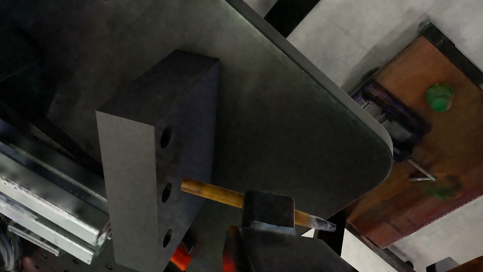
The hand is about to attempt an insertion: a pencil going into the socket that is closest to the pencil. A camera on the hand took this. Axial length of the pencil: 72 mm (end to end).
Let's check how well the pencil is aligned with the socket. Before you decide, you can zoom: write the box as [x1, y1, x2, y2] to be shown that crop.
[140, 130, 250, 240]
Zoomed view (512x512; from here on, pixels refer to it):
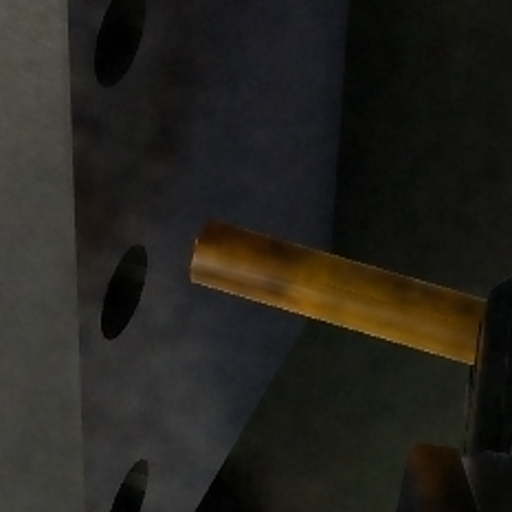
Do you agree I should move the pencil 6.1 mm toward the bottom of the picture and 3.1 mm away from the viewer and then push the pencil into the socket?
No. Tilt the pencil's rear end 7° toward the viewer, pivoting on its leading end. Then make that move, and guide it straight in.
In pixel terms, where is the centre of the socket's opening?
[124, 292]
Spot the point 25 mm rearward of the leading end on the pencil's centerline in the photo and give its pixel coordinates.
[434, 318]
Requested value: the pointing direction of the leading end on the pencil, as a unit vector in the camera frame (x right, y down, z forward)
[-0.96, -0.27, 0.08]
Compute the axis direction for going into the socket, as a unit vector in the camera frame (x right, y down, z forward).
[-0.95, -0.25, 0.20]
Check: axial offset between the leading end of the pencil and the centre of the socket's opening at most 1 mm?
No
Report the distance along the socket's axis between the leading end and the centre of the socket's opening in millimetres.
6.4 mm
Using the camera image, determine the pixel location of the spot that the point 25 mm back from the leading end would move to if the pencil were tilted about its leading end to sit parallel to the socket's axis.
[430, 318]
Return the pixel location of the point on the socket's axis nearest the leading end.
[182, 309]
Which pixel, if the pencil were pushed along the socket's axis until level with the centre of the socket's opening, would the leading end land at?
[133, 230]
